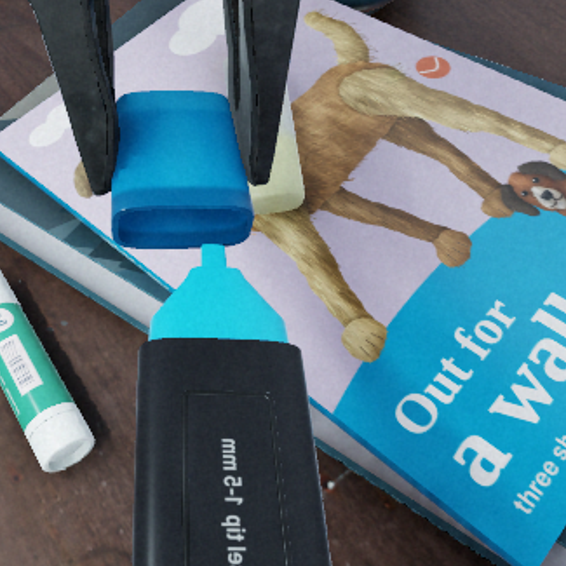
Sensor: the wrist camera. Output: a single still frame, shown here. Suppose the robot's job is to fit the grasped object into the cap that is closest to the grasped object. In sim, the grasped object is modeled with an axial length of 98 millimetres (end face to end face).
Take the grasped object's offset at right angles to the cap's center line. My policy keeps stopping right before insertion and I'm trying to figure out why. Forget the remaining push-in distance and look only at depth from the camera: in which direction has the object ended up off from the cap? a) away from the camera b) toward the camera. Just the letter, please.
a
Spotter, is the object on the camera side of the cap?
No
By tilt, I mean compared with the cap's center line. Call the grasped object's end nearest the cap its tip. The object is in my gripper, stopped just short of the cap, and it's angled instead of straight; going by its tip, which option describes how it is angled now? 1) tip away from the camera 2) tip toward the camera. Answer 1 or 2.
1
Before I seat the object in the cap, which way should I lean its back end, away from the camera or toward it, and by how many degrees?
Away from the camera, by 5 degrees.
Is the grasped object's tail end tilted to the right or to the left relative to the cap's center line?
Left
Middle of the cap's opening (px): x=182, y=227
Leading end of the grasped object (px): x=212, y=245
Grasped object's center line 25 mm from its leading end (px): x=218, y=358
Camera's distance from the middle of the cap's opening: 12.6 cm
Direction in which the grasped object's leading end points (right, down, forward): [-0.01, -0.76, 0.65]
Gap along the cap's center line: 1.9 mm
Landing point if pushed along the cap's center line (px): x=211, y=237
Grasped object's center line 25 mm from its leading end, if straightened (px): x=227, y=364
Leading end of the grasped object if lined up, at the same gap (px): x=183, y=235
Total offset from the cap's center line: 6.6 mm
